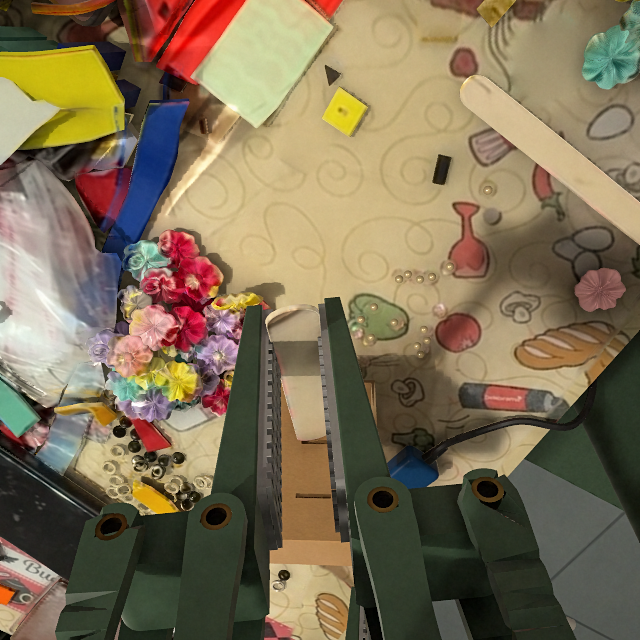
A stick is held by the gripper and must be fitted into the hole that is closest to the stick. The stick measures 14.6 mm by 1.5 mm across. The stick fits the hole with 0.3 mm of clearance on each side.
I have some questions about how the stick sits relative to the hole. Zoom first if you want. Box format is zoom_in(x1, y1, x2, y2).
zoom_in(260, 350, 370, 460)
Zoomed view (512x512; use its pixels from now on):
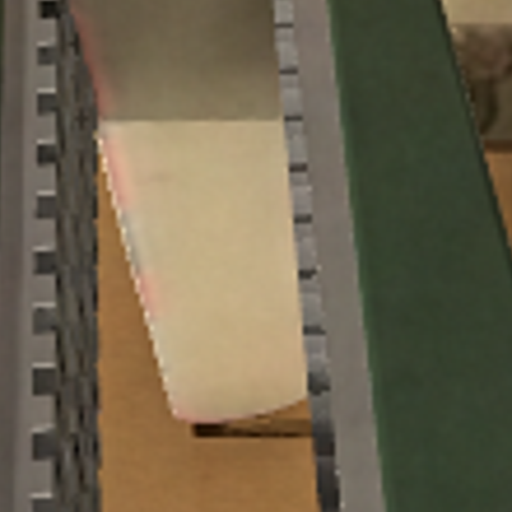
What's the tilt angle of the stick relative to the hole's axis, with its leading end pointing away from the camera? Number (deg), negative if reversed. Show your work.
Leading end at (249, 410)
50 mm back along its center line: (223, 265)
If it were straight, that would be at (186, 94)
The difference has a component of 155.2 px closer to the camera
At about 9.47 px/mm, that's 155.2 / 9.47 = 16.4 mm
Its tail end leans asin(16.4 / 50) = 19° that way, so its leading end points farther from the camera
Final answer: 19
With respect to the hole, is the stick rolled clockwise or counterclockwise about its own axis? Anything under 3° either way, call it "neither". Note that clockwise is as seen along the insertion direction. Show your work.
Across its leading end, its midline runs from (204, 419) to (293, 400)
Matched to the hole, that would run from (203, 408) to (294, 411)
So it's rolled about 15° counterclockwise
Final answer: Counterclockwise
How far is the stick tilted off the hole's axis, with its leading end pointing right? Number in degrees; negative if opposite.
0
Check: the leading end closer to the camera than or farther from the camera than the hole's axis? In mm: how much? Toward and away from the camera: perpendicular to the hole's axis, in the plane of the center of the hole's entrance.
2.4 mm farther
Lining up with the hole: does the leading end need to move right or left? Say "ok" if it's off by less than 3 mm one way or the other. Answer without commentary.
ok
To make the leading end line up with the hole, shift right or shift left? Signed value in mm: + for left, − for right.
-1.6
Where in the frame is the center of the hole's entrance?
(268, 428)
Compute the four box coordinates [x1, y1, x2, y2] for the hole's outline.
[191, 418, 346, 438]
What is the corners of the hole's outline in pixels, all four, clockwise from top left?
(193, 418), (346, 419), (345, 438), (191, 437)
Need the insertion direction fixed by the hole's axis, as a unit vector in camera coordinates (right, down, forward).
[0.10, 0.68, 0.72]
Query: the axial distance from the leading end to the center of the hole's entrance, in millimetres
0.2
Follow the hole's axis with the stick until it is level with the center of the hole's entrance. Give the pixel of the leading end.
(249, 410)
